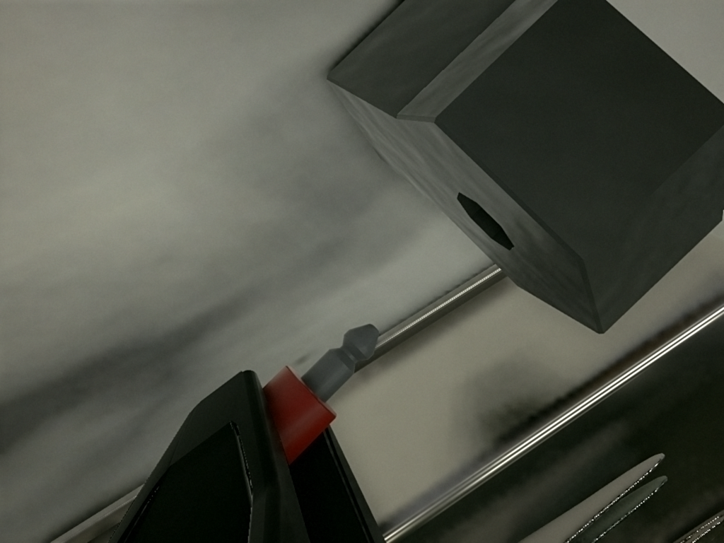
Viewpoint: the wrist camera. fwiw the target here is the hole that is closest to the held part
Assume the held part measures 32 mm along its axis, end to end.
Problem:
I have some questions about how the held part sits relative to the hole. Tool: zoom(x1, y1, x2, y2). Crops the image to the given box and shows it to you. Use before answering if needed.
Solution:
zoom(180, 70, 560, 450)
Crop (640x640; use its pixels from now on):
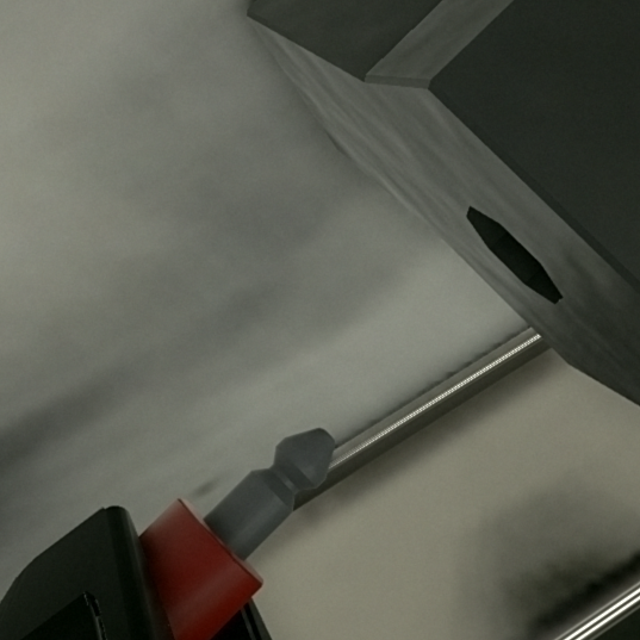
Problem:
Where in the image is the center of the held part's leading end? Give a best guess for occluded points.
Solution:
(328,434)
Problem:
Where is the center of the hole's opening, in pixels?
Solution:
(512,255)
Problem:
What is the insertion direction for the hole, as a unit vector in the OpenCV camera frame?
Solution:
[0.72, -0.69, 0.00]
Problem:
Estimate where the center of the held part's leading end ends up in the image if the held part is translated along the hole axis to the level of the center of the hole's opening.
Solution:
(508,261)
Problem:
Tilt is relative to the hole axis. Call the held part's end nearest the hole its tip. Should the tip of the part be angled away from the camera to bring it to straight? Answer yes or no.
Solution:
no
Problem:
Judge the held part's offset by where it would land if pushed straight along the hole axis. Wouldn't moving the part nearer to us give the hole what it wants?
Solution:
Yes
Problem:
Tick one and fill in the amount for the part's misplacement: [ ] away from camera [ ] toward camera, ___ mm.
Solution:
Away from camera, 3.8 mm
